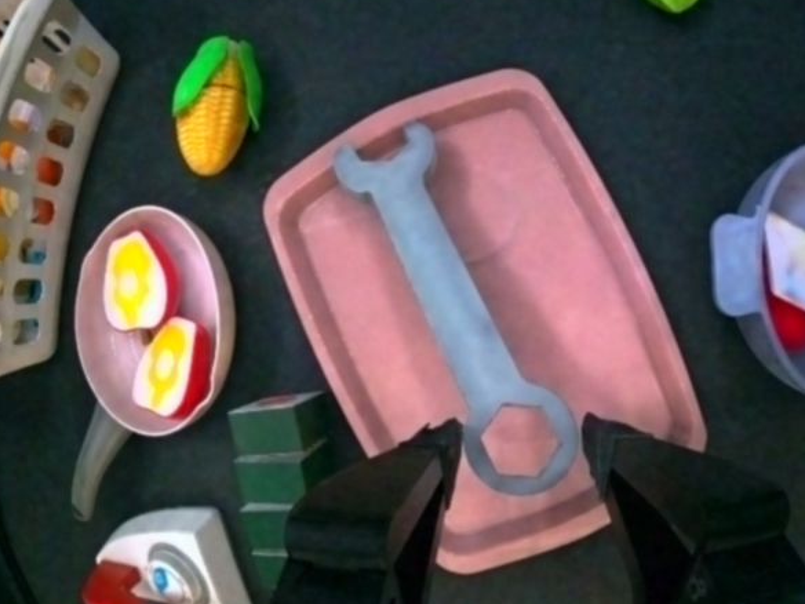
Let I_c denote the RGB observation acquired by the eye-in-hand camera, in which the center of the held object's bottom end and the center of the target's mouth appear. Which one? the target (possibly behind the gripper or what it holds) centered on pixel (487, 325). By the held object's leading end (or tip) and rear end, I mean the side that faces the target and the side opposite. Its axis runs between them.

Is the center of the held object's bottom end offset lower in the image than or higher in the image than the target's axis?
Higher

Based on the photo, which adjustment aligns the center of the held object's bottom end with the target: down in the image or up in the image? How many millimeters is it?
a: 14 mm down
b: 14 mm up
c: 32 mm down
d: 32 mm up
a

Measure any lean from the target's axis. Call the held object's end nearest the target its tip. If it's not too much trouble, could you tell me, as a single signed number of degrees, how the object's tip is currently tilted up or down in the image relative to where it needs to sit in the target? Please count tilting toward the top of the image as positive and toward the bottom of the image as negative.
-19°

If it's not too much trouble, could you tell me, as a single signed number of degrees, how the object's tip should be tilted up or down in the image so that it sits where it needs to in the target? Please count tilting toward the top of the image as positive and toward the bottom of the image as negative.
+19°

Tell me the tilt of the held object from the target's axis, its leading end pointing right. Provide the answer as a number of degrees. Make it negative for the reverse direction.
-1

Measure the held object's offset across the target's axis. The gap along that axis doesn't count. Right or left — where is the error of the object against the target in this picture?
Left

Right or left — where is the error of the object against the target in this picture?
Left

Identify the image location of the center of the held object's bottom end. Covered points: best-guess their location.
(440, 290)

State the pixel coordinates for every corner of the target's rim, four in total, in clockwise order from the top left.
(268, 202), (527, 75), (704, 447), (451, 569)

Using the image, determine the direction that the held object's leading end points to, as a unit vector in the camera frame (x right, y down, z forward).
[-0.04, 0.29, 0.96]

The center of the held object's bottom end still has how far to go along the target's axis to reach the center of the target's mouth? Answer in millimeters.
Unclear from nearly end-on: about 12 to 32 mm. A look from the side would help.

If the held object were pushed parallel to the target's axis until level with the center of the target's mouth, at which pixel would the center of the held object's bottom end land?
(447, 294)

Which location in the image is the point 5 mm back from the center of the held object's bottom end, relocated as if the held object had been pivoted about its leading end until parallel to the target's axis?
(439, 290)

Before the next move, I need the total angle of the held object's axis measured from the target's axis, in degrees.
19
